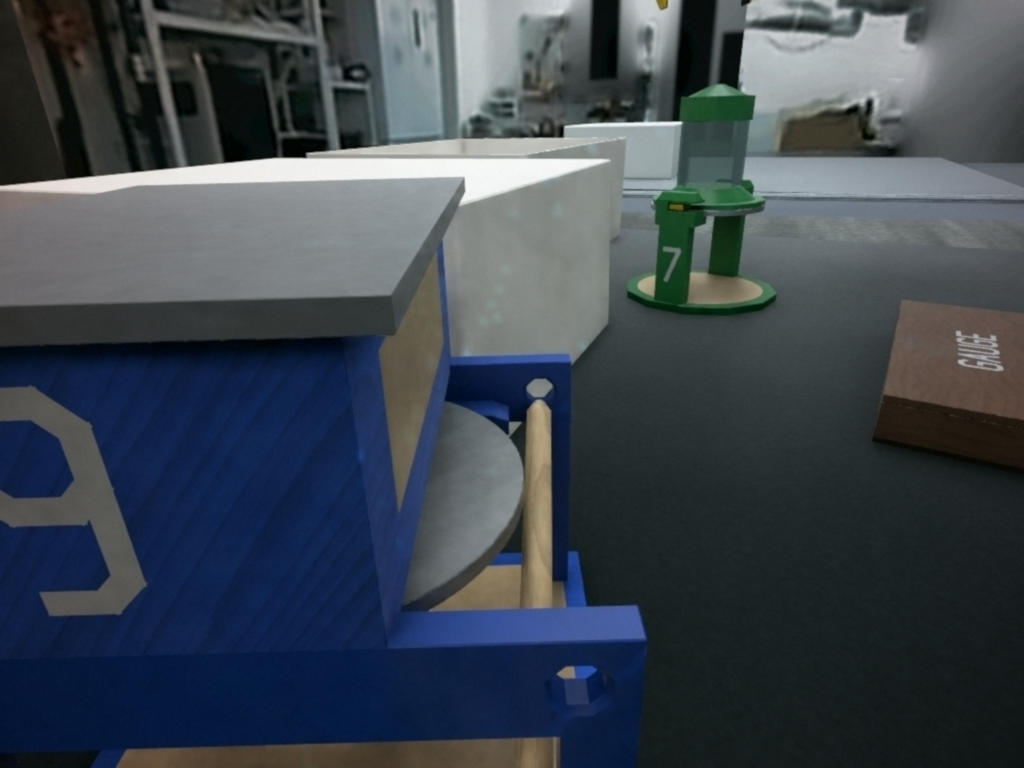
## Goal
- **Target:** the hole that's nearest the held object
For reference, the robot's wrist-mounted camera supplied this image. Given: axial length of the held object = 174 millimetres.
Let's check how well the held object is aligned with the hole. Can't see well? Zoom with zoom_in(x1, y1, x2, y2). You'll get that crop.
zoom_in(500, 360, 610, 470)
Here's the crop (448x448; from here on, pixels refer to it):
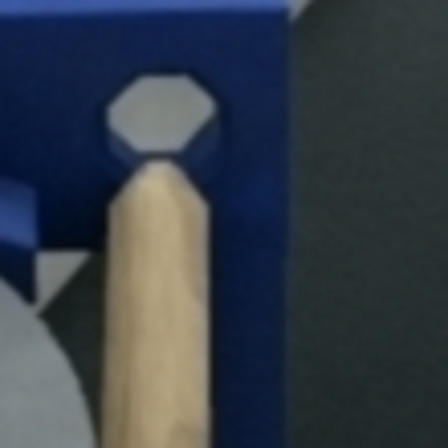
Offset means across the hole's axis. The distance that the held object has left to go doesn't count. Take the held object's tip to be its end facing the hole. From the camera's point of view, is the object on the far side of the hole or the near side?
The far side
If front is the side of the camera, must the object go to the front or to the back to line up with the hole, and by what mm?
To the front, 2.7 mm.
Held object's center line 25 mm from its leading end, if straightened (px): [176, 320]
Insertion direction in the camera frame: [-0.01, -0.42, 0.91]
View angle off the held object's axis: 41 deg
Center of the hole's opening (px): [164, 132]
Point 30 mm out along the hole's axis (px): [186, 304]
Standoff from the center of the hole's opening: 2.6 mm
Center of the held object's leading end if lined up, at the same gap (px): [166, 145]
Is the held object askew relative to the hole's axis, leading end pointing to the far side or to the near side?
Near side
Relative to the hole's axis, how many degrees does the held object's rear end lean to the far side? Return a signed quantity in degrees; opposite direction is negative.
14
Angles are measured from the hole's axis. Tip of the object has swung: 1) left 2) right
2
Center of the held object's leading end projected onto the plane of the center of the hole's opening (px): [157, 161]
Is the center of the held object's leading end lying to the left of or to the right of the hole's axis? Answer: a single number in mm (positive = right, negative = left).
-0.9
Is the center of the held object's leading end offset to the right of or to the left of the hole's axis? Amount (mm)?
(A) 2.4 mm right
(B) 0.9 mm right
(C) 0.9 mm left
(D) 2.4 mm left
C
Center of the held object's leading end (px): [159, 174]
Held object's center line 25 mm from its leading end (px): [156, 384]
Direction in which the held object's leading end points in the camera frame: [0.04, -0.63, 0.78]
